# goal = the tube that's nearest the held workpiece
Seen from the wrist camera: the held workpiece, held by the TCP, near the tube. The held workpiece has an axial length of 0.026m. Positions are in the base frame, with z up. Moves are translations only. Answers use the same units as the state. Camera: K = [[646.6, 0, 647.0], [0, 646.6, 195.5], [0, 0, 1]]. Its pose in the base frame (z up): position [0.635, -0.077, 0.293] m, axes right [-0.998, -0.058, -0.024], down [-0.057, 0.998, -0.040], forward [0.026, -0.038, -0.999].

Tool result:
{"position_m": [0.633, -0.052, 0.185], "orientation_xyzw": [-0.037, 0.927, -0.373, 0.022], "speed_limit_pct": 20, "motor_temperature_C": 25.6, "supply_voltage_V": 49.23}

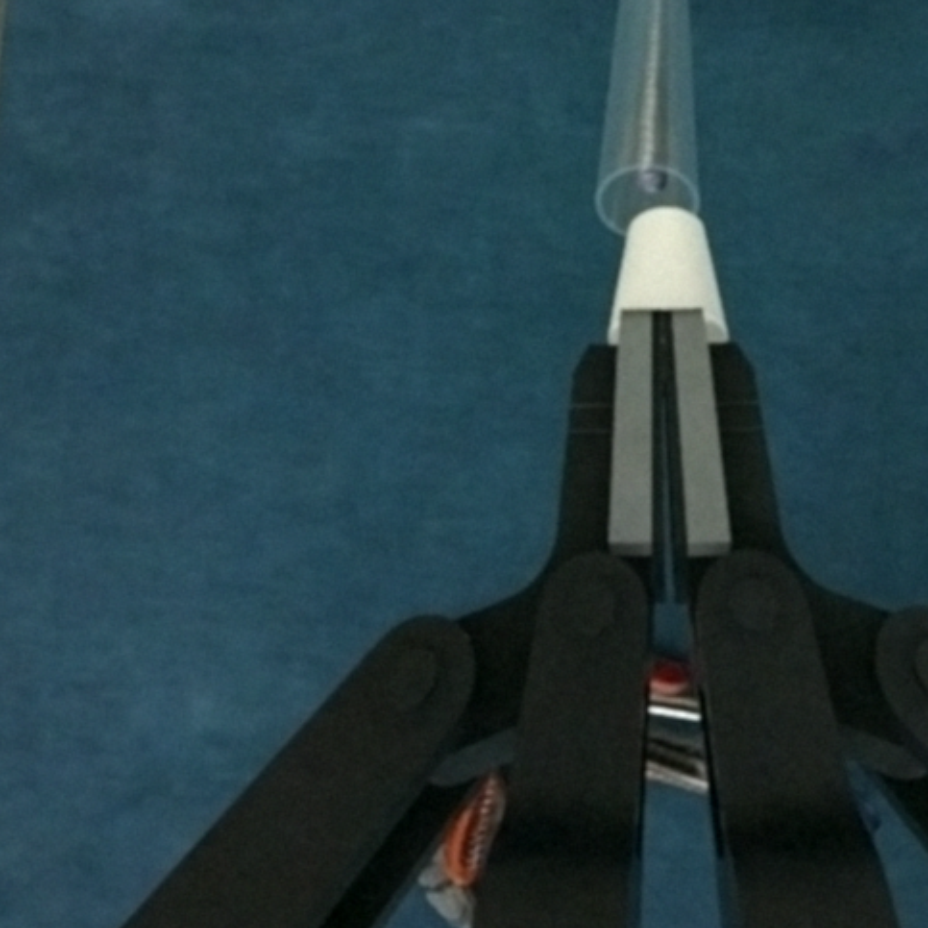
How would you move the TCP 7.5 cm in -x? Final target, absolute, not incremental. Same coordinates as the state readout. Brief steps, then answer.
Now at [0.633, -0.052, 0.185]
Move by [-0.075, 0.000, 0.000]
x: 0.633 - 0.075 = 0.558
y: -0.052 + 0.000 = -0.052
z: 0.185 + 0.000 = 0.185
Final answer: [0.558, -0.052, 0.185]

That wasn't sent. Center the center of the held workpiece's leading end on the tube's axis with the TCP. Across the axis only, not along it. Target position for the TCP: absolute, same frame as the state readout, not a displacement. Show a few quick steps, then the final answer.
Now at [0.633, -0.052, 0.185]
Move by [0.004, -0.003, 0.003]
x: 0.633 + 0.004 = 0.637
y: -0.052 - 0.003 = -0.055
z: 0.185 + 0.003 = 0.188
Final answer: [0.637, -0.055, 0.188]

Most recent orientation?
[-0.037, 0.927, -0.373, 0.022]
